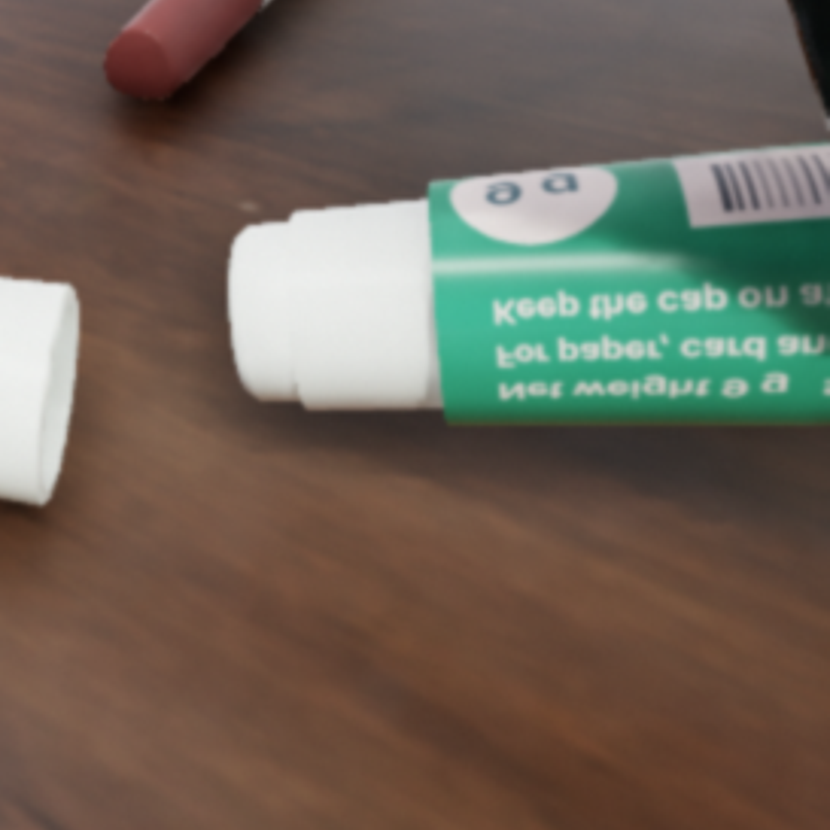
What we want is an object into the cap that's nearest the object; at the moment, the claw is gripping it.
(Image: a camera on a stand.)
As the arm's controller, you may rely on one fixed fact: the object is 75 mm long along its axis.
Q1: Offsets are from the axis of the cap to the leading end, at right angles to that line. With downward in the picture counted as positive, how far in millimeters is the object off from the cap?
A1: -9.1 mm
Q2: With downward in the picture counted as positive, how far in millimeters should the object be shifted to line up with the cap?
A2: +9.1 mm
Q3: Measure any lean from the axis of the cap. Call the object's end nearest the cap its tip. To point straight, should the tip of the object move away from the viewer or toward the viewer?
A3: toward
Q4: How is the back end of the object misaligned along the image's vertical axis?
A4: Tilted up
